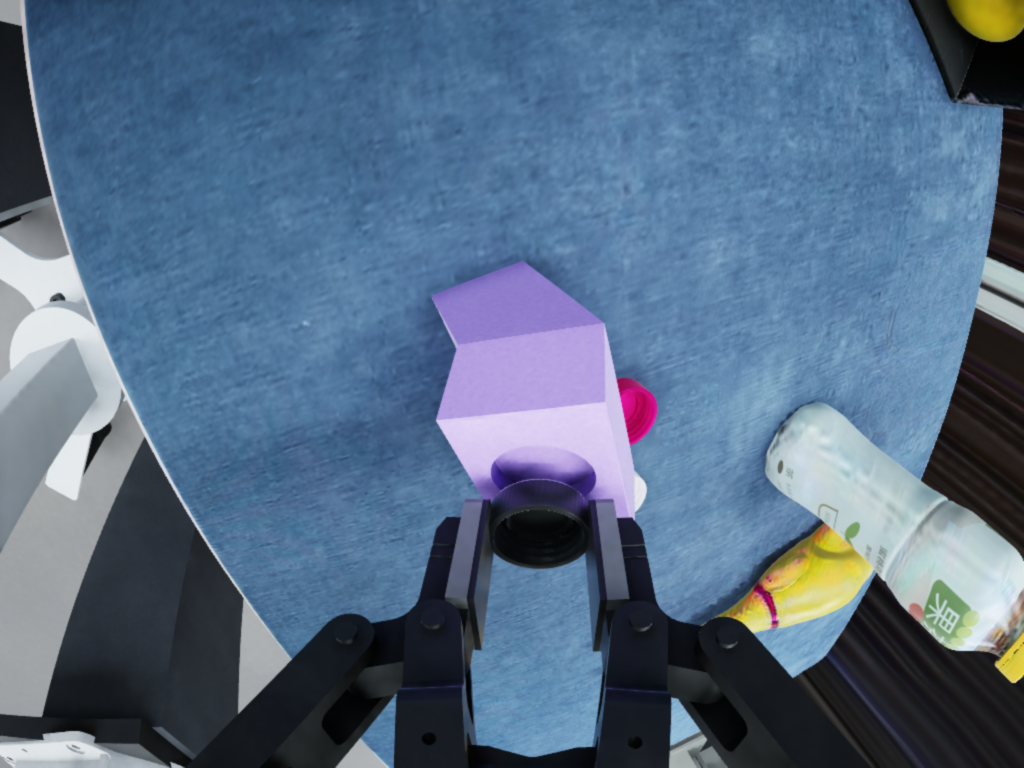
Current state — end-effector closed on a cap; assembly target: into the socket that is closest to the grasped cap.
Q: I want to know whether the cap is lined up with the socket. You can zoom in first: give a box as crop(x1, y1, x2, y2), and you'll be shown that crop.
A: crop(440, 380, 660, 600)
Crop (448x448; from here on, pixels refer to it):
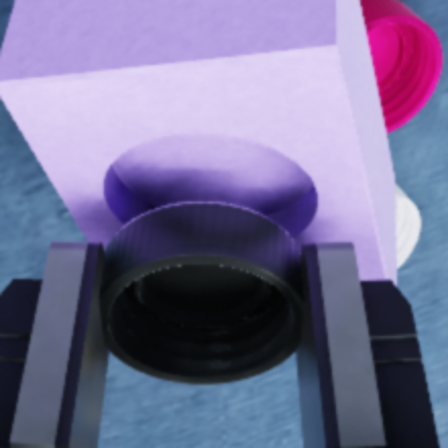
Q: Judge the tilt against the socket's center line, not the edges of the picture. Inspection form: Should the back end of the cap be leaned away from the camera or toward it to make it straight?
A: The back end should be leaned 11° away from the camera.
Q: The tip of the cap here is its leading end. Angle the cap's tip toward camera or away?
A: toward
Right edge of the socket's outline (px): (317, 209)
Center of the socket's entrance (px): (210, 199)
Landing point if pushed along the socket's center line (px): (206, 235)
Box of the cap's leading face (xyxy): [101, 197, 304, 329]
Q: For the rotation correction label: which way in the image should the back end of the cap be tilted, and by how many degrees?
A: Left, 4°
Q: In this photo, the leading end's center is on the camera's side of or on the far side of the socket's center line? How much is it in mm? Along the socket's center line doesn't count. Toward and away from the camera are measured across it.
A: 9.6 mm to the far side
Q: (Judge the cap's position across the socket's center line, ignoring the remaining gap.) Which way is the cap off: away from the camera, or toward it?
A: away
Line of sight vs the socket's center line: 56 degrees
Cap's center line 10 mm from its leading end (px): (201, 323)
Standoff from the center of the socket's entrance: 5.5 mm
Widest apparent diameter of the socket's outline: 216 px
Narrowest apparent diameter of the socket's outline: 120 px
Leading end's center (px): (202, 268)
